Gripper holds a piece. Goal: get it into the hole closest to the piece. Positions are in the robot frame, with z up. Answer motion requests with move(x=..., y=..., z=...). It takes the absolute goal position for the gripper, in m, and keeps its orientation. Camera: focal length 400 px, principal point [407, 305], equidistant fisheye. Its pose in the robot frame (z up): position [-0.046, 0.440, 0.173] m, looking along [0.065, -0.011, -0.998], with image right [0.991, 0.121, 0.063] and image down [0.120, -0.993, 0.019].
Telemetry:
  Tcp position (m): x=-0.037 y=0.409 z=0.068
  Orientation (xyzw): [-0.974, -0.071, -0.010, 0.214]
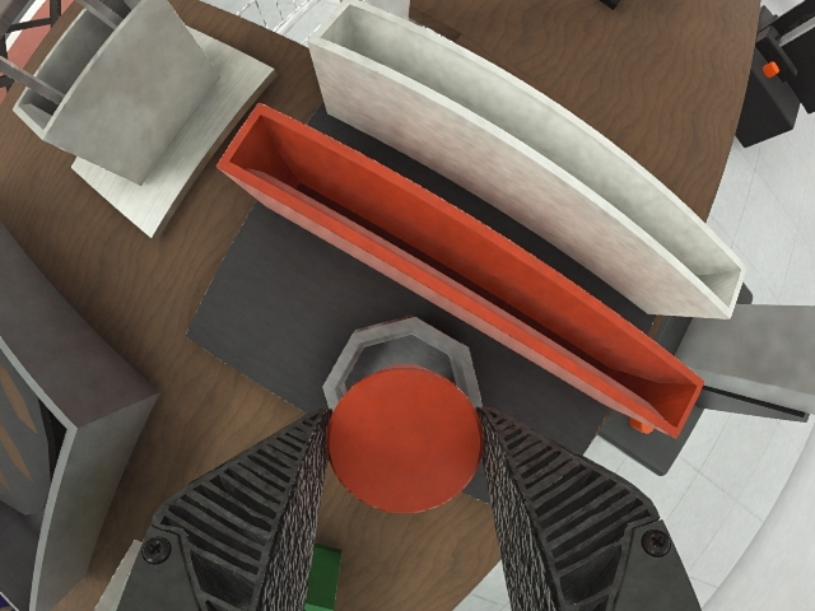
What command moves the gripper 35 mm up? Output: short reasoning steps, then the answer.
Now at x=-0.037 y=0.409 z=0.068
Move by x=0.000 y=0.000 z=0.035
x: -0.037 + 0.000 = -0.037
y: 0.409 + 0.000 = 0.409
z: 0.068 + 0.035 = 0.103
Final answer: move(x=-0.037, y=0.409, z=0.103)
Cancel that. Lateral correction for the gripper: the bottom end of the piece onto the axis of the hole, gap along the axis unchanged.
move(x=-0.037, y=0.411, z=0.068)
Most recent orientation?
[-0.974, -0.071, -0.010, 0.214]
